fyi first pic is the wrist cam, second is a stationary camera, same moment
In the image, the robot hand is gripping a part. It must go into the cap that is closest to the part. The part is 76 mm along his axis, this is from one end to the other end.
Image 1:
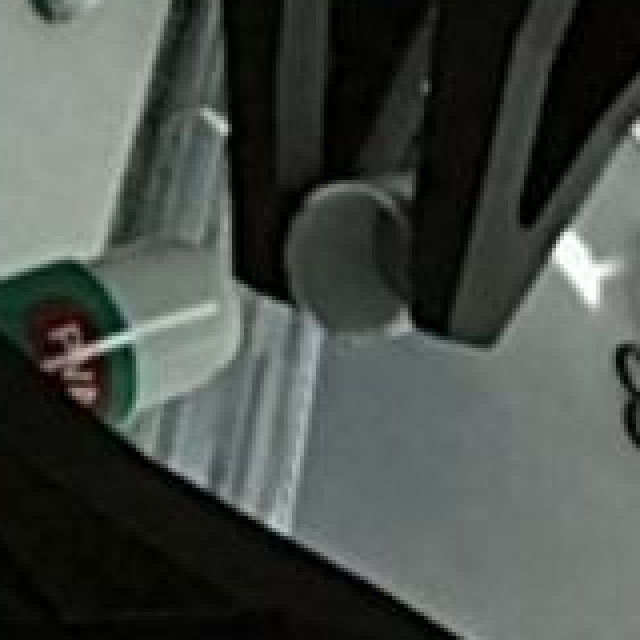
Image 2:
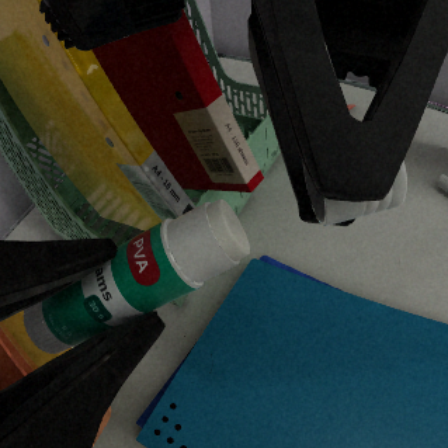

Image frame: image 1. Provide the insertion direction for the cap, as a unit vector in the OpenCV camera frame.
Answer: [0.72, -0.06, 0.70]
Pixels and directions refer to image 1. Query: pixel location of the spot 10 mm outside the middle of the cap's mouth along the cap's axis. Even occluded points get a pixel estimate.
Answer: (302, 273)
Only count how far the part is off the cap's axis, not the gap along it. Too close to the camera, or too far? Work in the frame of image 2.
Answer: Too far.
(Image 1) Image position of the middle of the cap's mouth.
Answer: (350, 262)
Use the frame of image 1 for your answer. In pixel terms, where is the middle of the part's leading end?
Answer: (197, 303)
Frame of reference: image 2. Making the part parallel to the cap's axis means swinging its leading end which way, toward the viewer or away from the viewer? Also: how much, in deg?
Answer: Away, 8 degrees
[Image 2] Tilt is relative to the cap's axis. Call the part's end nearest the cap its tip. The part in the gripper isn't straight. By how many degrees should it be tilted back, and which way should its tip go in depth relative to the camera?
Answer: 8°, tip away from the camera
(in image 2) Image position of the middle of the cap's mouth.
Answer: (313, 186)
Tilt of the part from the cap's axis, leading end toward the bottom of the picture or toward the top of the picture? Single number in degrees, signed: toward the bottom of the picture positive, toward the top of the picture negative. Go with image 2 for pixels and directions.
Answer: -14
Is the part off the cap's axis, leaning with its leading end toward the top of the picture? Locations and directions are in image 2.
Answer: Yes
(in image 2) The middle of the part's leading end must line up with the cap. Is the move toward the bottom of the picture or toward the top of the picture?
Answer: Up
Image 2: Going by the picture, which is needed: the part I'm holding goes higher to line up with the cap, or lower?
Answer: higher
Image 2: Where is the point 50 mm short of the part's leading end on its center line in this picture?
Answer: (92, 300)
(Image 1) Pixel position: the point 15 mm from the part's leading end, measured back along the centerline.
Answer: (90, 342)
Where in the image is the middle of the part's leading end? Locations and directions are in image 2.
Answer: (236, 225)
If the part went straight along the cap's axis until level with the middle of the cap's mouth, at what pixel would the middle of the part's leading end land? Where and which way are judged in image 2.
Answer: (314, 207)
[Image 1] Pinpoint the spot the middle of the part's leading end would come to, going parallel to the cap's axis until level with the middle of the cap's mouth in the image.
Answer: (300, 279)
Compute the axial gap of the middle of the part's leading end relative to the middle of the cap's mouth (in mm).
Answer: 20.1 mm
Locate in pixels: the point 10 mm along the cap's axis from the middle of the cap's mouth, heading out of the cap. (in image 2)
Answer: (272, 195)
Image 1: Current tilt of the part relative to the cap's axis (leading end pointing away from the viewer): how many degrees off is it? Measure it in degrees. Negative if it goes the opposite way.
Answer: -14
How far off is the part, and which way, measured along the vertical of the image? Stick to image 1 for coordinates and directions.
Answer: 0.7 mm toward the bottom
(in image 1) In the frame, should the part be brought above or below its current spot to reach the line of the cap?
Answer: Above
